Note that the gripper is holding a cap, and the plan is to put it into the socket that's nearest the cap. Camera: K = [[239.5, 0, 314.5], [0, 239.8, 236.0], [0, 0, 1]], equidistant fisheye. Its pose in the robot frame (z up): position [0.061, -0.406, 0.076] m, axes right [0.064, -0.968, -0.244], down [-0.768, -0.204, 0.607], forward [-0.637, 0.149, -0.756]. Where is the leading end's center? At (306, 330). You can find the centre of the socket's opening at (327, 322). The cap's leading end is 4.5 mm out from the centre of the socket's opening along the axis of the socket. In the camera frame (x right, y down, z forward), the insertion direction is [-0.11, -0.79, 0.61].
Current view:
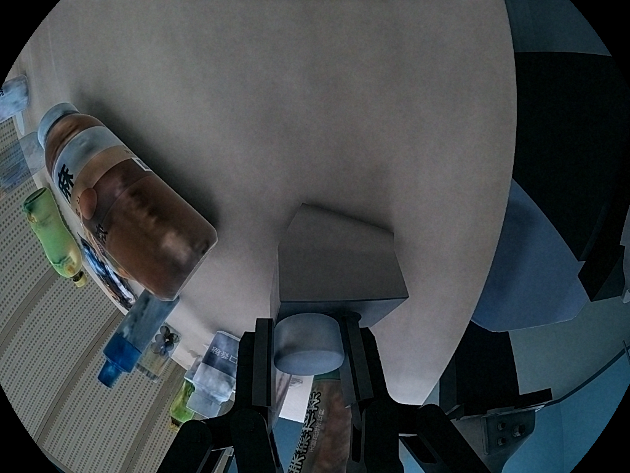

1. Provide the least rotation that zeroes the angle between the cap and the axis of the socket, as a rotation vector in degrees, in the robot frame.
[2, -14, -5]
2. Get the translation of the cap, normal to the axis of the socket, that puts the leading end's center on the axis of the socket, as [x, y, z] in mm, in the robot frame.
[-5.5, -9.5, -4.9]
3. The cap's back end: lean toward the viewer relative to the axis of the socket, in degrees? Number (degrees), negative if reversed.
15
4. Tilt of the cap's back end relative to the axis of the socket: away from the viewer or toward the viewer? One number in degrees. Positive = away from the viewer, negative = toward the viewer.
-15
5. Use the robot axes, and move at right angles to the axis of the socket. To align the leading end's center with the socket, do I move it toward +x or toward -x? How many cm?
-x, 0.6 cm
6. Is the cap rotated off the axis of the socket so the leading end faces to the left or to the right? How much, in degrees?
0°
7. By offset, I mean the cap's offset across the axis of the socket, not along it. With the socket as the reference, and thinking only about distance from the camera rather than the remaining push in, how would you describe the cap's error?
Closer to the camera than the target
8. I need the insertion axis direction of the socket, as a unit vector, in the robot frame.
[0.21, 0.35, -0.91]
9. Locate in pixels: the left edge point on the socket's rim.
(292, 326)
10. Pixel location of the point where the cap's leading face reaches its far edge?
(309, 344)
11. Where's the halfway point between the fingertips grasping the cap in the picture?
(306, 339)
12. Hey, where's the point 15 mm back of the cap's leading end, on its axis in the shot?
(309, 360)
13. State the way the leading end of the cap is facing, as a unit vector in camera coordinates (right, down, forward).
[-0.09, -0.60, 0.80]
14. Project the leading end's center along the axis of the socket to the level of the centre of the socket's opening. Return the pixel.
(306, 321)
